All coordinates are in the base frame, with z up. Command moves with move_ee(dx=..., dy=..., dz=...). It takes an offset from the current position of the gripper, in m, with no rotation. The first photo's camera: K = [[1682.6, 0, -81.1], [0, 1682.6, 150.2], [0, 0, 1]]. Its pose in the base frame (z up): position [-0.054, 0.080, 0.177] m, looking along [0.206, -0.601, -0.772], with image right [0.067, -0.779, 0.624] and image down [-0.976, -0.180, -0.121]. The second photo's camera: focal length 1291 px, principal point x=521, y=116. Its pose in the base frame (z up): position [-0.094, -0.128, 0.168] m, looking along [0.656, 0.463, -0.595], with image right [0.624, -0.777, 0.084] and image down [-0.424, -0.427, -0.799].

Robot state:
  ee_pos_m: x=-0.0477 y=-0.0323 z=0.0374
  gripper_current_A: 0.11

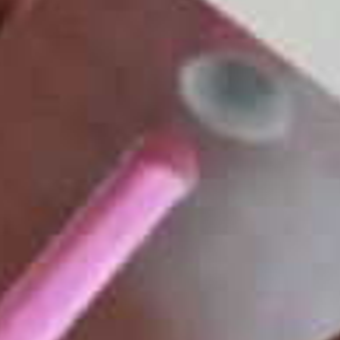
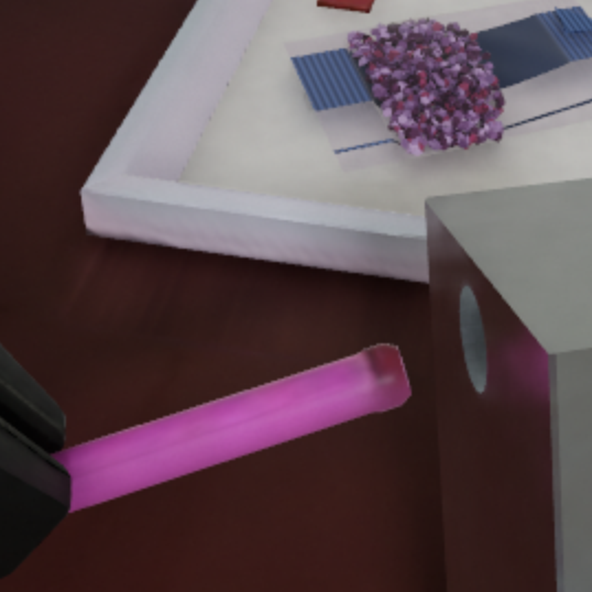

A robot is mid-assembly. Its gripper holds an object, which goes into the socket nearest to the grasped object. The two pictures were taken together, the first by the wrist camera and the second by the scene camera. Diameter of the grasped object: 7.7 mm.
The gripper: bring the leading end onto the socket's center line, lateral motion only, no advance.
move_ee(dx=-0.0002, dy=-0.0003, dz=0.0041)
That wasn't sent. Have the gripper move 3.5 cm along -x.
move_ee(dx=-0.0350, dy=0.0000, dz=0.0000)
